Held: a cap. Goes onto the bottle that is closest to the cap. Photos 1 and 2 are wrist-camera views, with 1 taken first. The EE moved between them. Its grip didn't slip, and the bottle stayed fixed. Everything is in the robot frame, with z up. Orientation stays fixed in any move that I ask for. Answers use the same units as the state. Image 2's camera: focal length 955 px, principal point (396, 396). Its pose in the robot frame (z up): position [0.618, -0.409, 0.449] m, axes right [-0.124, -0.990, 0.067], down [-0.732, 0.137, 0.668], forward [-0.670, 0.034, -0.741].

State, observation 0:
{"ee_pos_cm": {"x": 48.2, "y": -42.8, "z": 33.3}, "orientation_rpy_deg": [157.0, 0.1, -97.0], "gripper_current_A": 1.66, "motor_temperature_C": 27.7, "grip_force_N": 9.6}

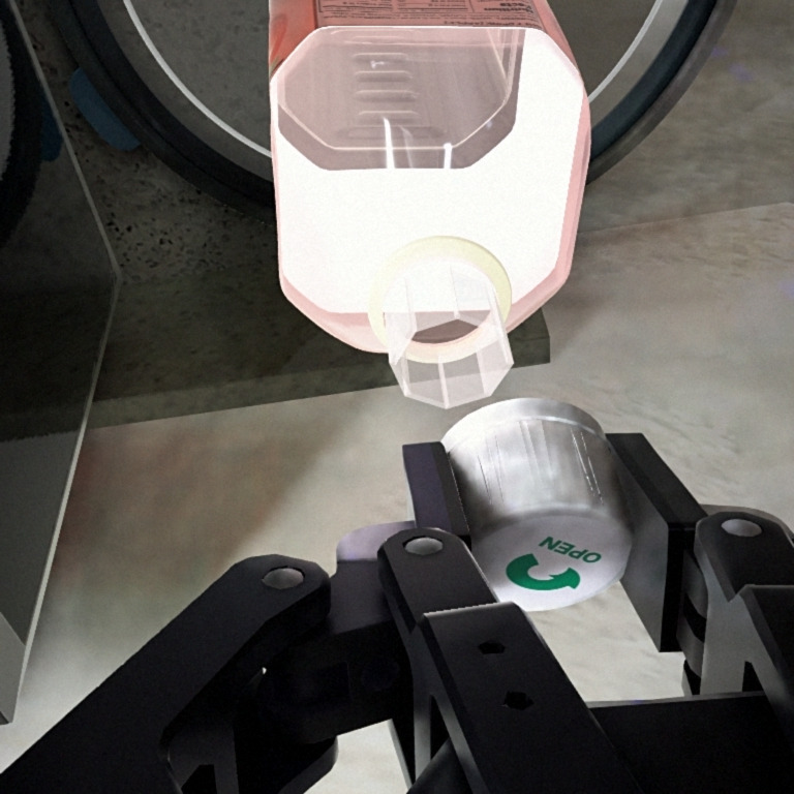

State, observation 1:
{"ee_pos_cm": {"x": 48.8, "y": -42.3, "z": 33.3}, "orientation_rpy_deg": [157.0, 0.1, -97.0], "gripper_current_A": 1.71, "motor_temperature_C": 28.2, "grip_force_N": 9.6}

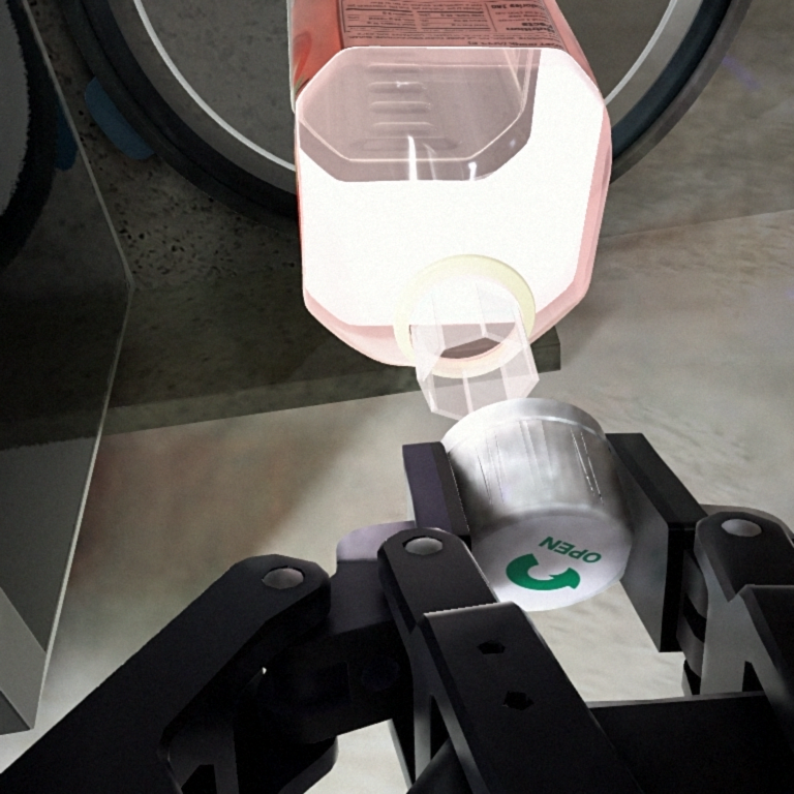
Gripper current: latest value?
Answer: 1.71 A

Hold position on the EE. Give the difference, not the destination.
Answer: {"x": 0.0, "y": 0.0, "z": 0.0}

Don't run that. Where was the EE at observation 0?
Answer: {"x": 48.2, "y": -42.8, "z": 33.3}

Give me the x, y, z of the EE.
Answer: {"x": 48.8, "y": -42.3, "z": 33.3}
